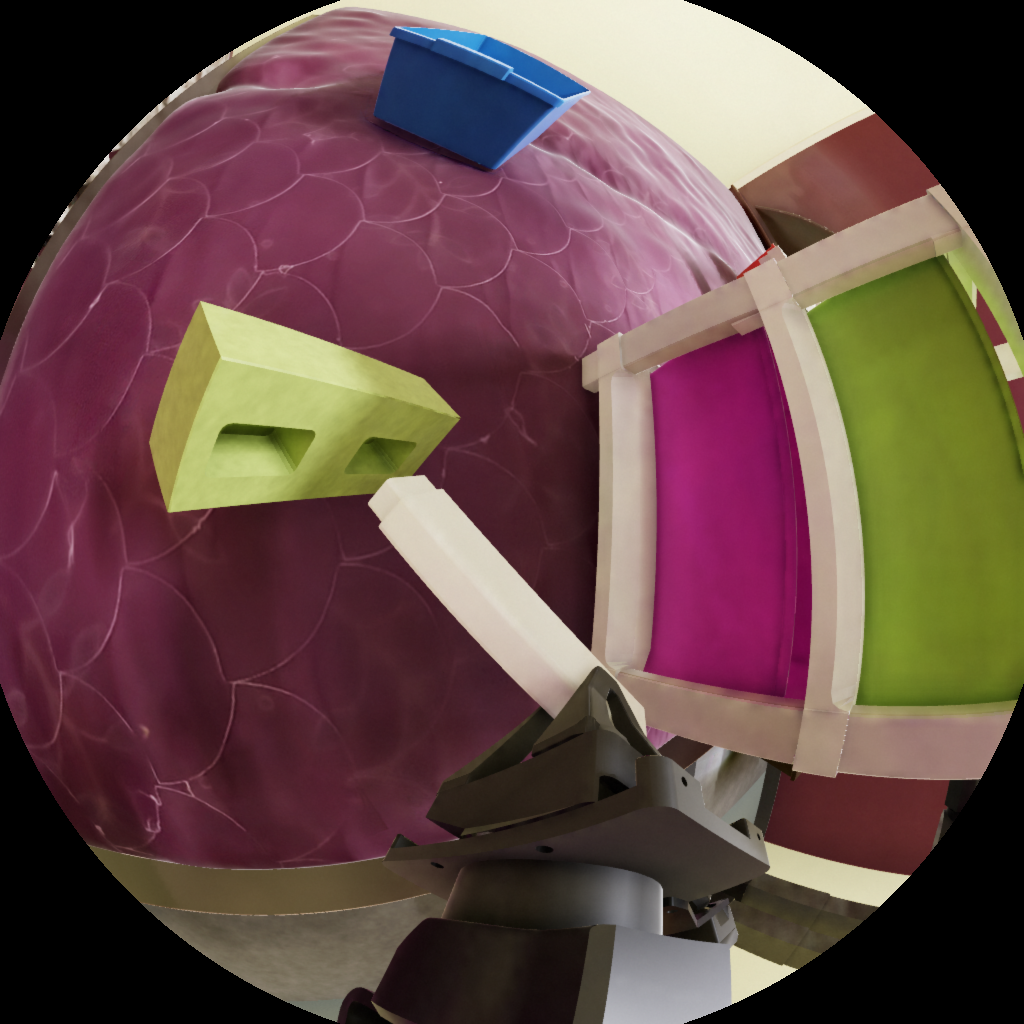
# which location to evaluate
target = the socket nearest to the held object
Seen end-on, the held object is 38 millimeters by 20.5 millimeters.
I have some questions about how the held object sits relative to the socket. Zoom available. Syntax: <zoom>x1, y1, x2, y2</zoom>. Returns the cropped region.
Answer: <zoom>250, 370, 630, 750</zoom>
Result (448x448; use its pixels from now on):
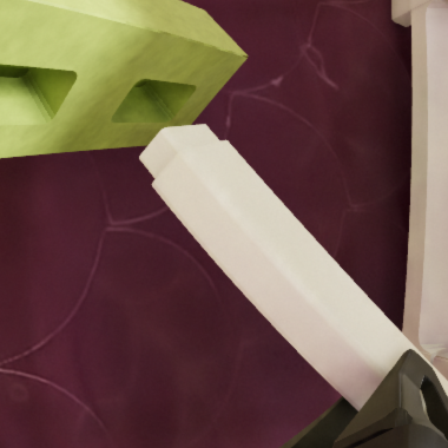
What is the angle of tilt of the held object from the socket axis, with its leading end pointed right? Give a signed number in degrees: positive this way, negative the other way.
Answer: -1
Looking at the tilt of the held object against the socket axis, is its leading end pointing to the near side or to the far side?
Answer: near side
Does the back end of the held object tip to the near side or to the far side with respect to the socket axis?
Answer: far side
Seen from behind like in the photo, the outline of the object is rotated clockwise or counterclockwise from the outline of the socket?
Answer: clockwise
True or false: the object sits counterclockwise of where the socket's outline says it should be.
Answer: False.
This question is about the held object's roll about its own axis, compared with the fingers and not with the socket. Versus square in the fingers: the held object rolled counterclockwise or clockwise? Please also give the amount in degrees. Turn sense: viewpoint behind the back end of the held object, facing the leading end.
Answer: 3° clockwise
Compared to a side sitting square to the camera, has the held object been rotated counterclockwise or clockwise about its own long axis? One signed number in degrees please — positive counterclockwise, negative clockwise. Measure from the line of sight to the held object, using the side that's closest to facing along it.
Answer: 27
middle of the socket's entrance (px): [156, 102]
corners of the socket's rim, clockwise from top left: [138, 78], [199, 85], [170, 122], [107, 123]
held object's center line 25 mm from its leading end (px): [215, 189]
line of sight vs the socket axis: 62°
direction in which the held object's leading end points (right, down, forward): [-0.67, -0.74, 0.07]
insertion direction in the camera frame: [-0.66, -0.73, 0.16]
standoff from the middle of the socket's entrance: 18.0 mm
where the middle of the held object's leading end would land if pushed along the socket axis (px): [149, 107]
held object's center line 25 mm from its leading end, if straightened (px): [213, 189]
